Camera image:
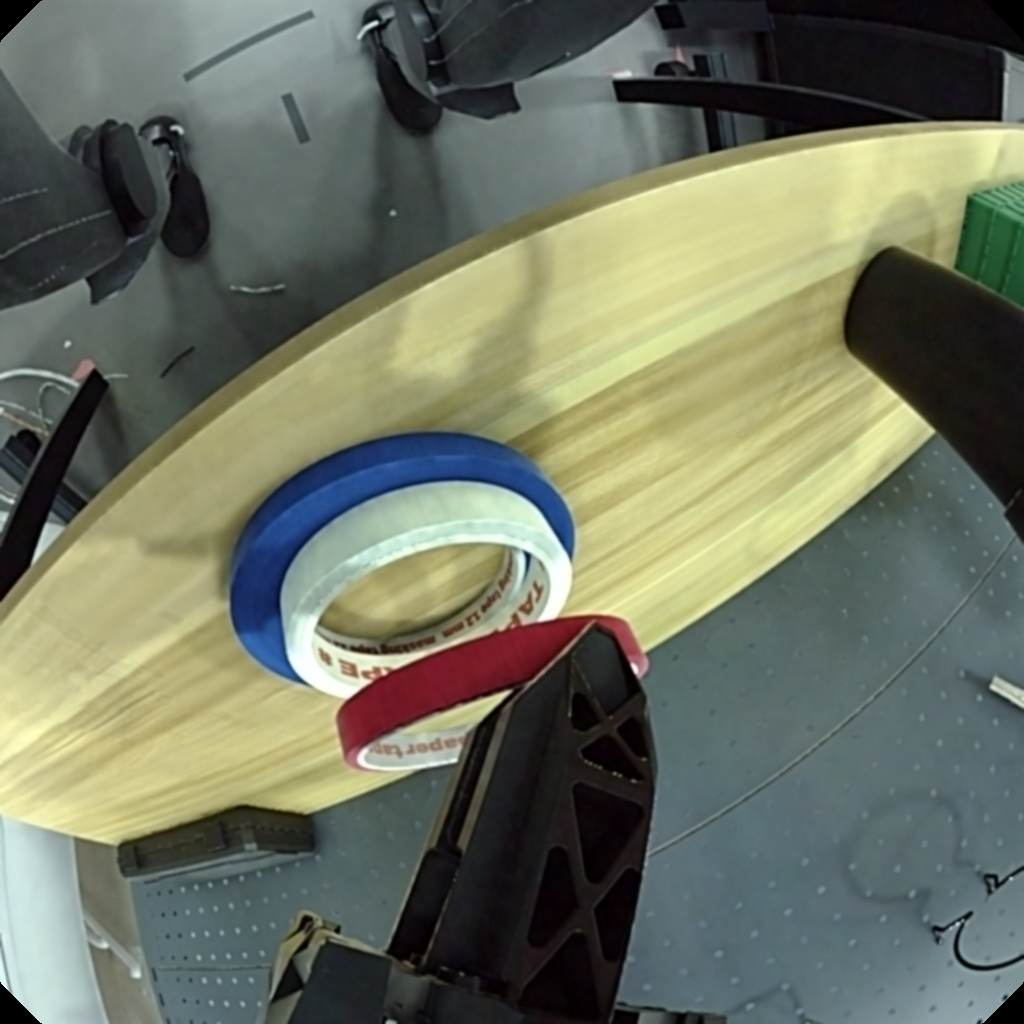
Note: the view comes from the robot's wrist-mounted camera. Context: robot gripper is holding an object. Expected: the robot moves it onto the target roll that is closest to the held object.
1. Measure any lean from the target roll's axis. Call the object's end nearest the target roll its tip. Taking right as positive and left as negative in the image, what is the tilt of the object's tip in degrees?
4°
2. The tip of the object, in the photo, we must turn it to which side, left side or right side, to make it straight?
left
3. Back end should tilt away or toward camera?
toward
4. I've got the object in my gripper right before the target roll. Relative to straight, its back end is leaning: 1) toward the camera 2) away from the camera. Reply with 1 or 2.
2
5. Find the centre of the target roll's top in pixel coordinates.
x=440, y=631
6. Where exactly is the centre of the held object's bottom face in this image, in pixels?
x=488, y=690
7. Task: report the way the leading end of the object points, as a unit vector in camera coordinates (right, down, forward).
[-0.33, -0.76, 0.56]
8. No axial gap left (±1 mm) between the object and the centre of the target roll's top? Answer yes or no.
No
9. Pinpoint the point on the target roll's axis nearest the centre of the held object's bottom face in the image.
x=466, y=698
